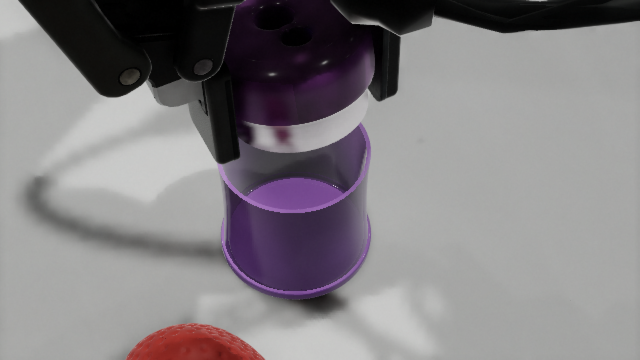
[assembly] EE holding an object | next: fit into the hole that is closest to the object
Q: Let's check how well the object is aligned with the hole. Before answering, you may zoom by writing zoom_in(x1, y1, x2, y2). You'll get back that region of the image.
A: zoom_in(170, 20, 450, 300)
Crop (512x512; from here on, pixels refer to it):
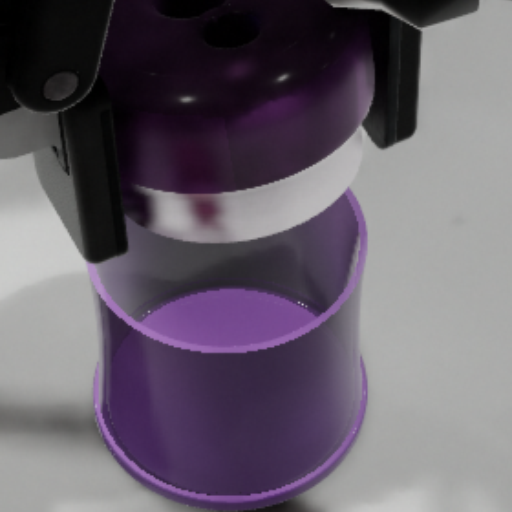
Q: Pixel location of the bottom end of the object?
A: x=234, y=158
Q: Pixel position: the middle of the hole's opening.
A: x=226, y=238
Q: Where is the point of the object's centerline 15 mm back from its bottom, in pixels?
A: x=220, y=79
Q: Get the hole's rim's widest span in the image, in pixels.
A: 268 px
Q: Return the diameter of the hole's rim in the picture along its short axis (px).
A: 207 px
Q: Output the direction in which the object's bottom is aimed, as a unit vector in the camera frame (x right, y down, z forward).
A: [0.12, 0.74, 0.67]
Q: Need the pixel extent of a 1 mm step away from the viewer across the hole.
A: 5.1
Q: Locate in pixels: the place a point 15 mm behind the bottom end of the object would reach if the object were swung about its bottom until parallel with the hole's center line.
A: x=232, y=91
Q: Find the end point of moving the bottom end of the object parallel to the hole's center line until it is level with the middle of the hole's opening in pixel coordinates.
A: x=234, y=182
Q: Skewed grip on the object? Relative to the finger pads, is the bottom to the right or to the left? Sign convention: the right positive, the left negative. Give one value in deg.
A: 0.2
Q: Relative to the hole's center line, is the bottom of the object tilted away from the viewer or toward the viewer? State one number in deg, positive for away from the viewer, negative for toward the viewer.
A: -10.6
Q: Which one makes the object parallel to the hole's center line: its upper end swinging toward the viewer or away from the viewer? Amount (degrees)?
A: toward, 10.6 deg
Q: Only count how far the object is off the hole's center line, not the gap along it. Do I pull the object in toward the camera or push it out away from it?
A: Pull it in toward the camera, 11 mm.
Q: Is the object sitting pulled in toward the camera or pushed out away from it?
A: Pushed out away from the camera, 11 mm.
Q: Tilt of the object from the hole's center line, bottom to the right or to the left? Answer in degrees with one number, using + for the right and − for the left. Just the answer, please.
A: 6.6
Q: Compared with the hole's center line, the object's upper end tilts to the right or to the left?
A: left
